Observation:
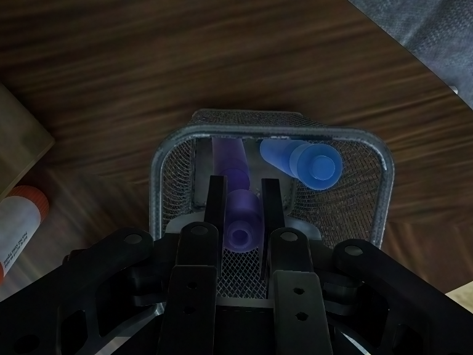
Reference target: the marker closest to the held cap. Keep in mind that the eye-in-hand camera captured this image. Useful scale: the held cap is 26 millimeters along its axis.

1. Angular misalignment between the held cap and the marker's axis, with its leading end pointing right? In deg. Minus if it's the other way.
+6
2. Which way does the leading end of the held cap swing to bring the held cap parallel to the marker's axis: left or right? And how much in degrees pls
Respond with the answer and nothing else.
6° left
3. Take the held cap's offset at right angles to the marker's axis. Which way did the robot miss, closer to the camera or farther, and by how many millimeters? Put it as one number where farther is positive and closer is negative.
+1.9 mm
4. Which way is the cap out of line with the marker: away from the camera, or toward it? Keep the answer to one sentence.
It is out of line away from the camera.
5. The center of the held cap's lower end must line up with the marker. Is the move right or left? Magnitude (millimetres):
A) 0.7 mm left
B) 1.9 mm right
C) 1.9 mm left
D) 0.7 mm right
C
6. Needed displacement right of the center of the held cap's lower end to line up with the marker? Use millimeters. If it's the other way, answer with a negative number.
-1.9
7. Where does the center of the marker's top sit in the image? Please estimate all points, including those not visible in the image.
(232, 184)
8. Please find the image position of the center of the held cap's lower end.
(241, 206)
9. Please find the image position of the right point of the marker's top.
(250, 181)
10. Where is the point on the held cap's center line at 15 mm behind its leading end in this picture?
(241, 223)
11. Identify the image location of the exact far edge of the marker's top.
(235, 201)
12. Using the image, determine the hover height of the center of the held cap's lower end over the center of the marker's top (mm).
20.4
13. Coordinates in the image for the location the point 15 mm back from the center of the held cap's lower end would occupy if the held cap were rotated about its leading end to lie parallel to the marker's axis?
(245, 222)
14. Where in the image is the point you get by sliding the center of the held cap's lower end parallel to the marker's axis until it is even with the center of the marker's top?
(237, 188)
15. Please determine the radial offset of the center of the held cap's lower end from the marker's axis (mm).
2.7
